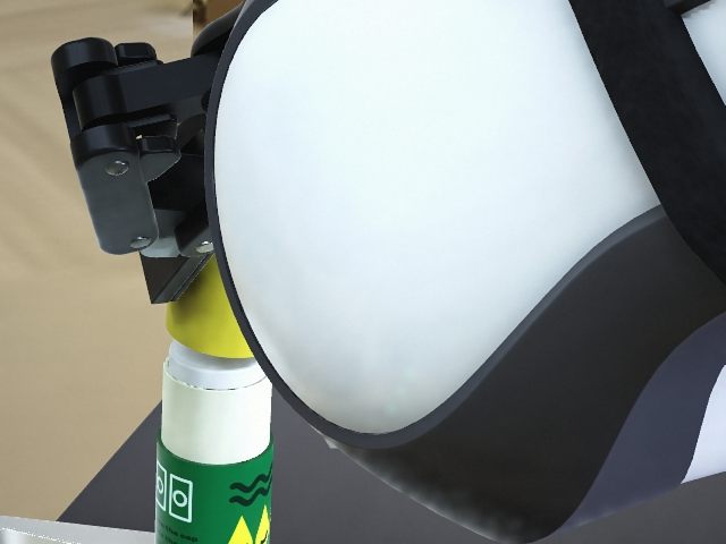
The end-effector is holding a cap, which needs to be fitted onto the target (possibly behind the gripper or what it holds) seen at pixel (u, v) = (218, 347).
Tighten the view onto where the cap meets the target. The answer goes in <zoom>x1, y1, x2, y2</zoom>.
<zoom>150, 250, 340, 440</zoom>
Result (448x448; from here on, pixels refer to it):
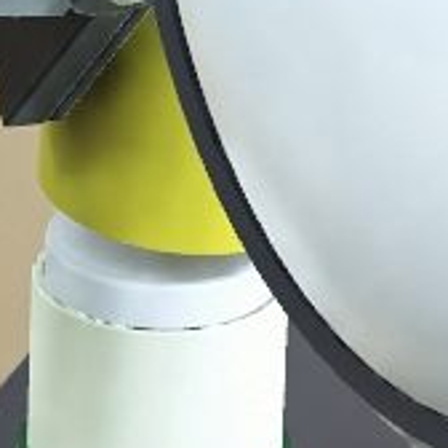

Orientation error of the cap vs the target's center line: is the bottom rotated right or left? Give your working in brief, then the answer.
Bottom at (183, 181)
10 mm back along its center line: (192, 98)
If it were straight, that would be at (187, 95)
The difference has a component of 5.3 px right
At about 9.54 px/mm, that's 5.3 / 9.54 = 0.6 mm
Its top leans asin(0.6 / 10) = 3° that way, so its bottom points left
Final answer: Left

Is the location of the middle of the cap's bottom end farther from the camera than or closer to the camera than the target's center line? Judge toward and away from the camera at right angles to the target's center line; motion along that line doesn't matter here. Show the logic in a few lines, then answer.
Bottom at (183, 181), target at (162, 230)
Gap along the axis ≈ 4.9 mm
Pushed straight on, it lands at (182, 223)
Its miss has a component of 8.1 px farther from the camera
Scale that way ≈ 4.31 px/mm
Offset = 8.1 / 4.31 = 1.9 mm
Final answer: Farther

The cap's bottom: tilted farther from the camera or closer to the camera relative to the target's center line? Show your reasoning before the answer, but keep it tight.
Bottom at (183, 181)
10 mm back along its center line: (192, 98)
If it were straight, that would be at (187, 95)
The difference has a component of 2.1 px closer to the camera
At about 4.18 px/mm, that's 2.1 / 4.18 = 0.5 mm
Its top leans asin(0.5 / 10) = 3° that way, so its bottom points farther from the camera
Final answer: Farther
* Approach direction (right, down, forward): [-0.05, 0.90, 0.43]
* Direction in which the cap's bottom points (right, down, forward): [-0.11, 0.88, 0.47]
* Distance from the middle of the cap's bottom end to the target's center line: 2.8 mm
